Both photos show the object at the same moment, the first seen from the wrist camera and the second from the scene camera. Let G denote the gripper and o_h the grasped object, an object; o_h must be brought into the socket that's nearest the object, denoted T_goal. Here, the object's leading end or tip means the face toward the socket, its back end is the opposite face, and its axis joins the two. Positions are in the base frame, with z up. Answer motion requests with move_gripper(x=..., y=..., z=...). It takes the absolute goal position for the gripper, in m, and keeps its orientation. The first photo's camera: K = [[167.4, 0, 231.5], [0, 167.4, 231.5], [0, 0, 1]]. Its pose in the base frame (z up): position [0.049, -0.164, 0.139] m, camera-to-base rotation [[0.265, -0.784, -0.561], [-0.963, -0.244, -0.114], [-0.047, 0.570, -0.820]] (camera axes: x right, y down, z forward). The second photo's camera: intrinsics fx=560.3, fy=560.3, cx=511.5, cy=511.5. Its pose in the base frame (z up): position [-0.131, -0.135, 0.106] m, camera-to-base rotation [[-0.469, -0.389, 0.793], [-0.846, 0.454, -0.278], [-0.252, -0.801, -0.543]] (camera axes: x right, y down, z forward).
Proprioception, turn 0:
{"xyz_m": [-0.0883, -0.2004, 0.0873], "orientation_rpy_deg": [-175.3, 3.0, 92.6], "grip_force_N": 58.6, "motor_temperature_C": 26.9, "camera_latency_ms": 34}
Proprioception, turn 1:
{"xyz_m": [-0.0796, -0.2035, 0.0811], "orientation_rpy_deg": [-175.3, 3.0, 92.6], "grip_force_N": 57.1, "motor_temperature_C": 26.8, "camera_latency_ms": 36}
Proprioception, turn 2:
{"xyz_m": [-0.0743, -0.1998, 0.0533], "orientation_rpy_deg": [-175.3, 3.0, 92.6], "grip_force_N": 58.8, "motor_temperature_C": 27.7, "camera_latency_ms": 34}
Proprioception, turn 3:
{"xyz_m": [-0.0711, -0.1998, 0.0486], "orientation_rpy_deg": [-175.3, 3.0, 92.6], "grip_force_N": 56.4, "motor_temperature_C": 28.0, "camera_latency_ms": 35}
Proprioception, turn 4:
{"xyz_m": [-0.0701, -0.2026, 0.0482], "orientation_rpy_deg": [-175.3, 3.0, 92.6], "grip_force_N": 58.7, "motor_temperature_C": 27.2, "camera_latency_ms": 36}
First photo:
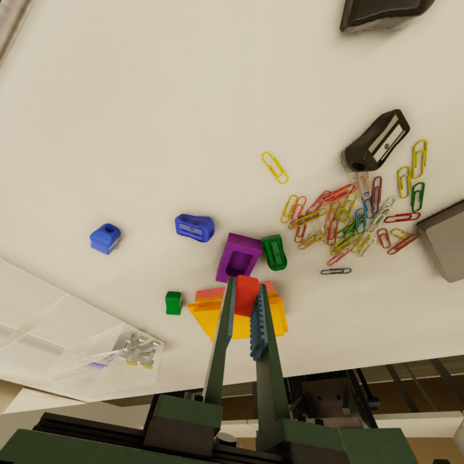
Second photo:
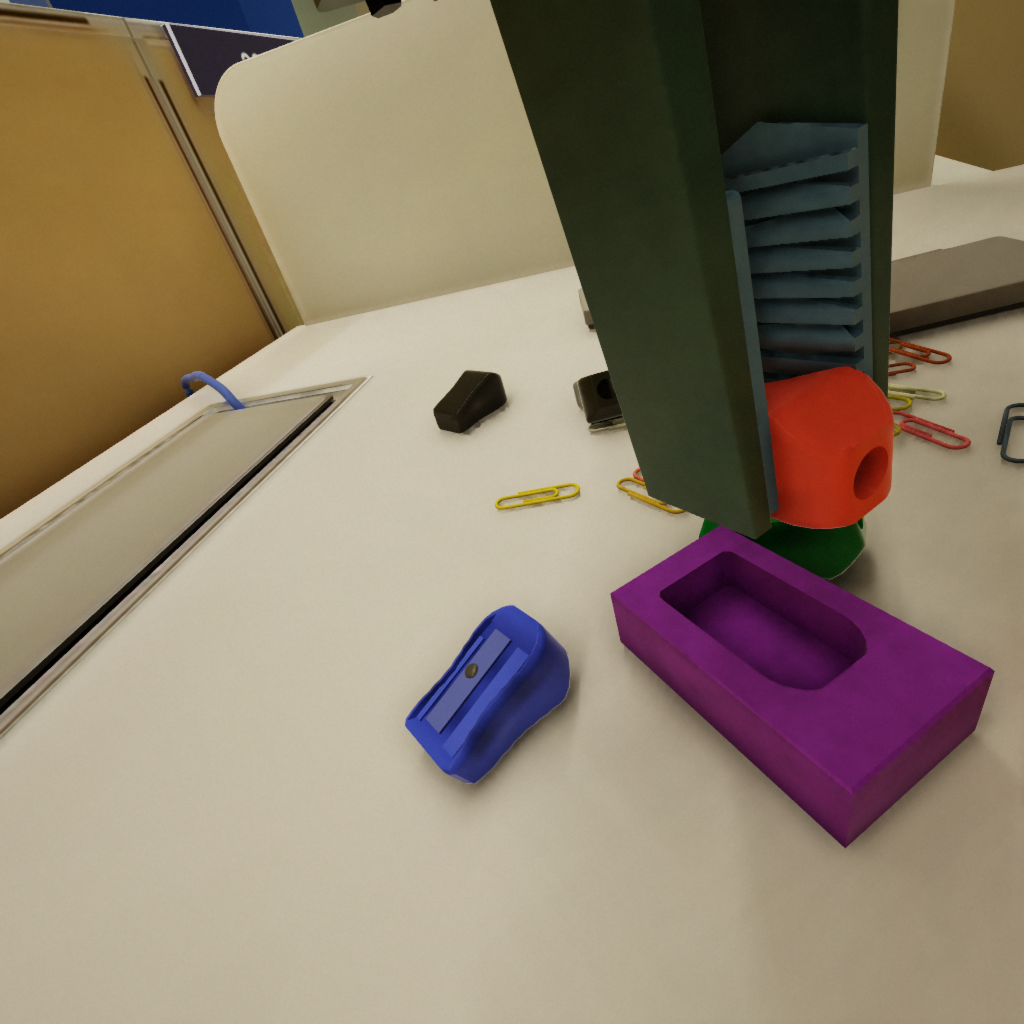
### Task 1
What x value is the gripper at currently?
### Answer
-0.0701 m

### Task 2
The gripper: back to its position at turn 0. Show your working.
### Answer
Now at [-0.0701, -0.2026, 0.0482]
Move by [-0.0182, 0.0022, 0.0391]
x: -0.0701 - 0.0182 = -0.0883
y: -0.2026 + 0.0022 = -0.2004
z: 0.0482 + 0.0391 = 0.0873
Final answer: move_gripper(x=-0.0883, y=-0.2004, z=0.0873)

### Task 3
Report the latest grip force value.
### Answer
58.7 N
